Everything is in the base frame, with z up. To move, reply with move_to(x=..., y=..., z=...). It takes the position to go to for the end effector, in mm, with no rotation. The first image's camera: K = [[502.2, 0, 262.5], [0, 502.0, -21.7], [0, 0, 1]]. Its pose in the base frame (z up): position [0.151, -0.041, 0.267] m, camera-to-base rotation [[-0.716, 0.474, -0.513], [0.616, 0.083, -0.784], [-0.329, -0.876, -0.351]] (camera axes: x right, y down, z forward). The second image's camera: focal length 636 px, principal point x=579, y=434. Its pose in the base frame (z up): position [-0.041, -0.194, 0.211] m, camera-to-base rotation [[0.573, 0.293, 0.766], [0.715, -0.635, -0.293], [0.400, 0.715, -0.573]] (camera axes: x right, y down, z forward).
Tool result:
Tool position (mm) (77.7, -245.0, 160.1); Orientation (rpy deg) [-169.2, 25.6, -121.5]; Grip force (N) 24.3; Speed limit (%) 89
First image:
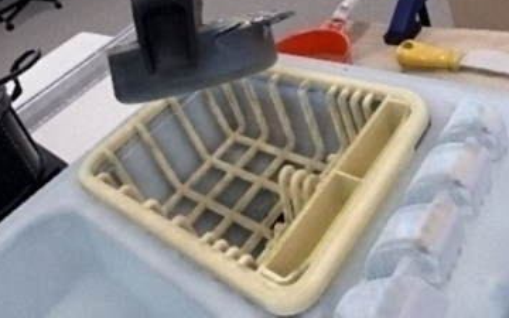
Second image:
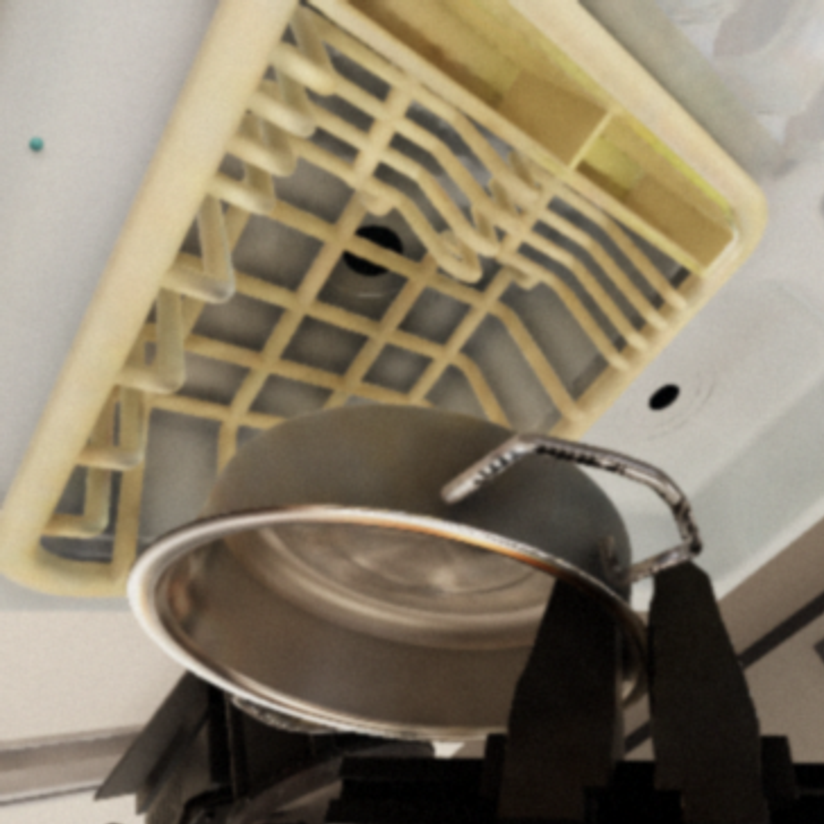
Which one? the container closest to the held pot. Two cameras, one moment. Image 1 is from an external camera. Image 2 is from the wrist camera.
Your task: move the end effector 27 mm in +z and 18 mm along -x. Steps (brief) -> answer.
Now at (77.7, -245.0, 160.1)
Move by (-18.0, 0.0, 27.0)
x: 77.7 - 18.0 = 59.7
y: -245.0 + 0.0 = -245.0
z: 160.1 + 27.0 = 187.1
Answer: move_to(x=59.7, y=-245.0, z=187.1)
